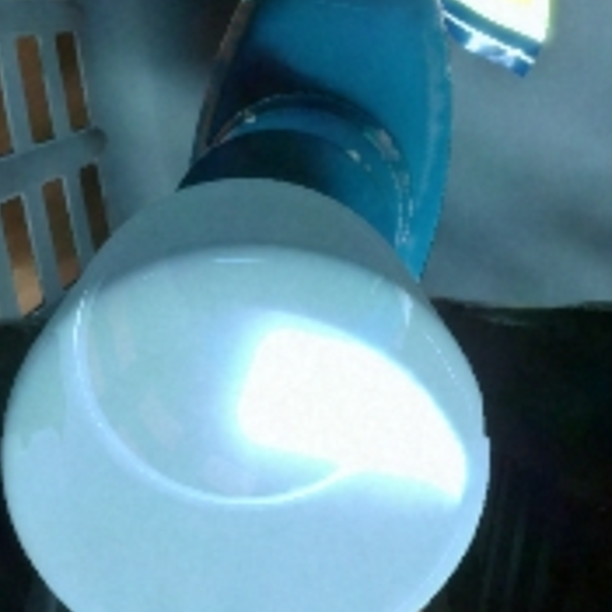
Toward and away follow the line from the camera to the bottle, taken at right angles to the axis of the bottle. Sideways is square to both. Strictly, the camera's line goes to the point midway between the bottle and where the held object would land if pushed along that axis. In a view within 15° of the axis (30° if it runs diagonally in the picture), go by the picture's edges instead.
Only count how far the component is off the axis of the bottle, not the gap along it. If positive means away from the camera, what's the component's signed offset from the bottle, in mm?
+4.9 mm
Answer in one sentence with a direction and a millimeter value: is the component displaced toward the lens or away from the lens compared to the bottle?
It is displaced 4.9 mm away from the lens.
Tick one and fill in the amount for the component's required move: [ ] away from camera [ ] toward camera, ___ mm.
Toward camera, 4.9 mm
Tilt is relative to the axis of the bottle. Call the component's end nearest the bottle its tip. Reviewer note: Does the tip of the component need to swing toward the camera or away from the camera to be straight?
The tip needs to swing 5° toward the camera.
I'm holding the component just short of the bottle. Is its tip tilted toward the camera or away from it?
Away from the camera.
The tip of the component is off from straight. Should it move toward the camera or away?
toward
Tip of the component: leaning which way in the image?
Left
